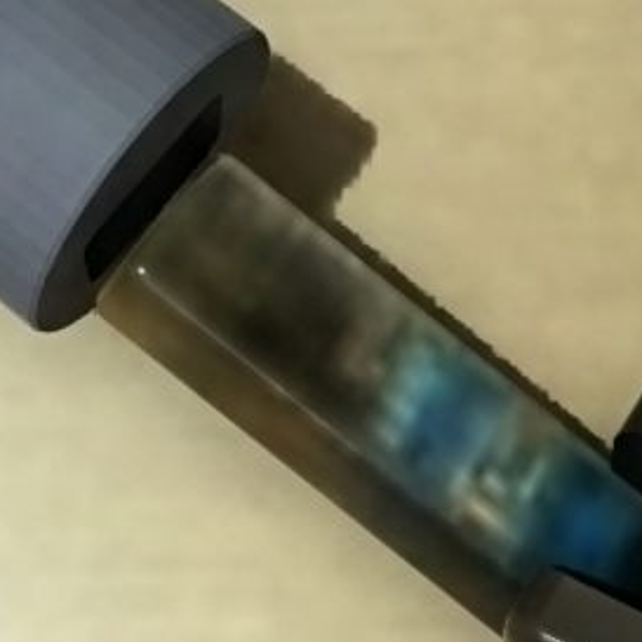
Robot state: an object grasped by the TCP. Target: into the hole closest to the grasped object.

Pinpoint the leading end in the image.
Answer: [152, 225]
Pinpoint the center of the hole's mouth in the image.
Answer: [154, 191]
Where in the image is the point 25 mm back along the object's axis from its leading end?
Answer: [351, 386]
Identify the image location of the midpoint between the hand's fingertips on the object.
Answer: [573, 544]
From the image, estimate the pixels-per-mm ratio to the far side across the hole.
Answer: 2.4
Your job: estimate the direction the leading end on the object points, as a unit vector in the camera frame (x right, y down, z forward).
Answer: [-0.78, -0.62, -0.05]
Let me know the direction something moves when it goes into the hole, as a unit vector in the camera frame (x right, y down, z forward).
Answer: [-0.75, -0.63, 0.19]
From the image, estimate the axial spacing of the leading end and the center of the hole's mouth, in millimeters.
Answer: 2.1 mm
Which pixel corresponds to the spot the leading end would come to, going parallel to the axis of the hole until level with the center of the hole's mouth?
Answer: [135, 212]
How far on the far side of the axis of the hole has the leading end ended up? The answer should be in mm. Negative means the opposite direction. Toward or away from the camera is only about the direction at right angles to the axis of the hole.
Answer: -0.7
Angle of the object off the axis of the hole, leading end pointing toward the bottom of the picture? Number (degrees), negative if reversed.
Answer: -1
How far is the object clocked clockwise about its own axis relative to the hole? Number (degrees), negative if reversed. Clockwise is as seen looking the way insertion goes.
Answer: 23
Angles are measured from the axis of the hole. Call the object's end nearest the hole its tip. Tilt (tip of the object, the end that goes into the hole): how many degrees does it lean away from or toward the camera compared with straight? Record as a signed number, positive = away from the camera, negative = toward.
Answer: -14°
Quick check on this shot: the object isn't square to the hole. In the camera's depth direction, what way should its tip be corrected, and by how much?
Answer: Away from the camera, 14°
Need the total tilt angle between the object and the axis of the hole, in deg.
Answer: 14 degrees
